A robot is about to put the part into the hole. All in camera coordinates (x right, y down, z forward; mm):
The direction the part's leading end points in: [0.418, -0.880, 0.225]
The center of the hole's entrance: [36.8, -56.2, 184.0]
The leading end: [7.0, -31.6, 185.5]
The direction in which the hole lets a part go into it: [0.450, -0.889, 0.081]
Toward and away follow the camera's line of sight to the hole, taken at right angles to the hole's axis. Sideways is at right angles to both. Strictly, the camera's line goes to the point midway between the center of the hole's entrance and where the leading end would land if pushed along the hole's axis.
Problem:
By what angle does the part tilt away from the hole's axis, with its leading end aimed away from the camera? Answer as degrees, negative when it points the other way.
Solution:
8
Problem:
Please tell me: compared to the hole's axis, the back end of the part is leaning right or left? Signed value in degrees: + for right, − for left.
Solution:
1
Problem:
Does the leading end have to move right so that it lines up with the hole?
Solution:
Yes
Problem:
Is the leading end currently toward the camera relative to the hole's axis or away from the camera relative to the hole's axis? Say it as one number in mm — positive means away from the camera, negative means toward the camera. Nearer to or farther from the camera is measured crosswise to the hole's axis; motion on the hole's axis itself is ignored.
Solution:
4.3
